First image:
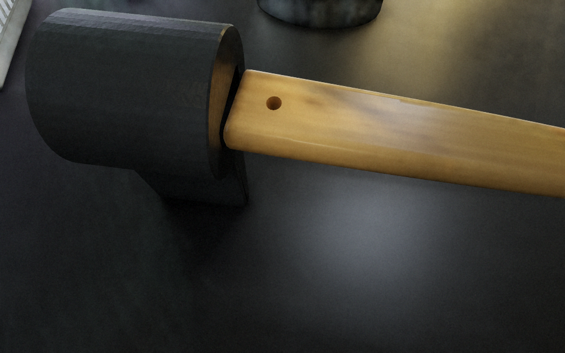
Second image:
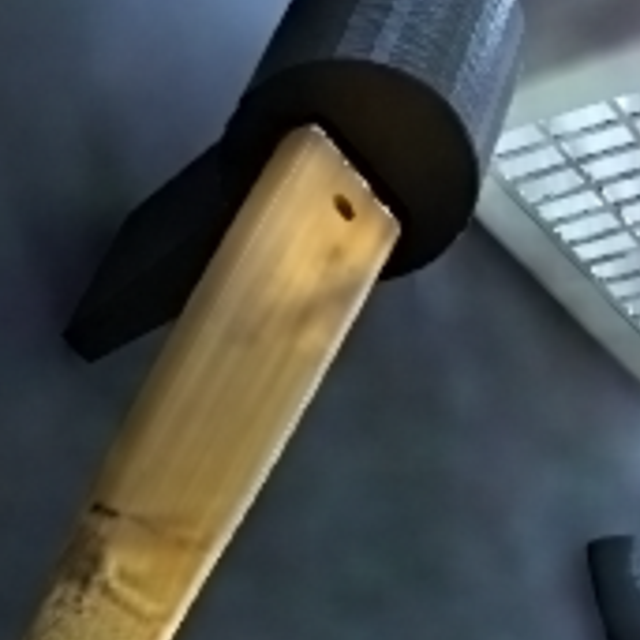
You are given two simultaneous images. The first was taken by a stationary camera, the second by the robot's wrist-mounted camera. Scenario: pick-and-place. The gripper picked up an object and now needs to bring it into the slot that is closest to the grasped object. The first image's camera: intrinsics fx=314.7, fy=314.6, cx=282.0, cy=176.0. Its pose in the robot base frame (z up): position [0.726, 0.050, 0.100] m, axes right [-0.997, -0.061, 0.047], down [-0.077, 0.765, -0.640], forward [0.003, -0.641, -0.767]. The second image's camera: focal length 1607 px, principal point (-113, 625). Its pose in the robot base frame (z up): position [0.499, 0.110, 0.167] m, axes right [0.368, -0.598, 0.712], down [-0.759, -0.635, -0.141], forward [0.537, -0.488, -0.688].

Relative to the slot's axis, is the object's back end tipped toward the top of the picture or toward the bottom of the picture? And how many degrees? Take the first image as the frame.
down, 2 deg
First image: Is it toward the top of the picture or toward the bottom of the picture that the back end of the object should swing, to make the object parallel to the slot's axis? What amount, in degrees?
up, 2 deg
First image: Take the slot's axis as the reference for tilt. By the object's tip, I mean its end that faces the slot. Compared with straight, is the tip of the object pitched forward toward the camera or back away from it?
The tip is pitched back away from the camera.
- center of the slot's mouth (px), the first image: (230, 106)
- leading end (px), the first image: (234, 107)
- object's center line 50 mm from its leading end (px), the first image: (398, 131)
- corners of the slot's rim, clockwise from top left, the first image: (237, 60), (240, 85), (223, 153), (217, 133)
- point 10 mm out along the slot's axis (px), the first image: (262, 110)
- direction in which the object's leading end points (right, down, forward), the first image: [-0.98, -0.17, 0.11]
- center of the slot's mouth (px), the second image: (344, 178)
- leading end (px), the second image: (342, 182)
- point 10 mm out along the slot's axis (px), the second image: (330, 210)
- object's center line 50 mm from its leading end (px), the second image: (262, 336)
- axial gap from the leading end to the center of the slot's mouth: 1.1 mm
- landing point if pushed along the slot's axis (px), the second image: (343, 179)
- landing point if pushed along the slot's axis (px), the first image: (230, 106)
